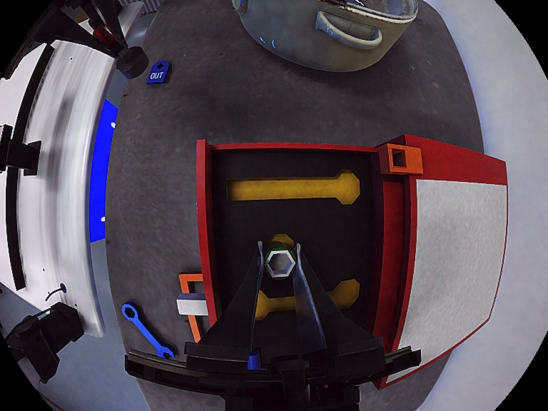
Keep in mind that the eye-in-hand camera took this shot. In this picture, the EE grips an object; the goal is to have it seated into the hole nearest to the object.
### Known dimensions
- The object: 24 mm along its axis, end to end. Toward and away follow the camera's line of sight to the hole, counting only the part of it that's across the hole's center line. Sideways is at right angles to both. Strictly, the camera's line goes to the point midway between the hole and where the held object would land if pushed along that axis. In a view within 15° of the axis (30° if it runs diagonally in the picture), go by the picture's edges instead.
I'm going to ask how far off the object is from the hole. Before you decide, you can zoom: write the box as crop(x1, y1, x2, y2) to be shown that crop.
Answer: crop(230, 210, 330, 310)
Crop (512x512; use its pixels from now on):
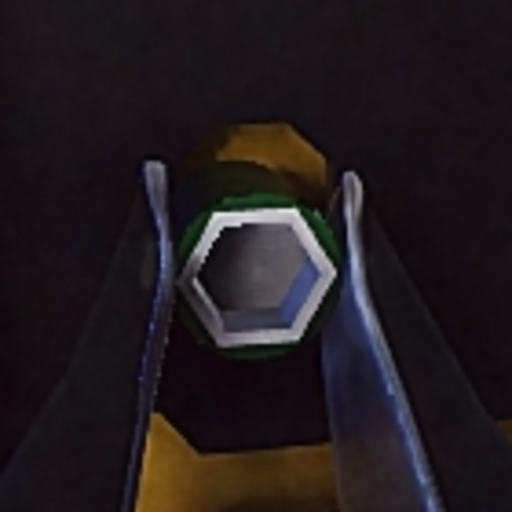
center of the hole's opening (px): (253, 205)
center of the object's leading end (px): (232, 233)
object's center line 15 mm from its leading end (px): (247, 259)
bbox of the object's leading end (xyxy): [157, 160, 307, 304]
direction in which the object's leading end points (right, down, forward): [-0.12, 0.00, 0.99]
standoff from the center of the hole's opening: 0.7 mm
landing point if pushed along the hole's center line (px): (232, 232)
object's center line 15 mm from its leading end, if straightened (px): (247, 261)
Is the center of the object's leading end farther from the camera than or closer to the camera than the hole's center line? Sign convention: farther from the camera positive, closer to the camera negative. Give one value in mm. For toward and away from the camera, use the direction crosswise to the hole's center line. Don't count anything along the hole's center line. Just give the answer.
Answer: 2.0
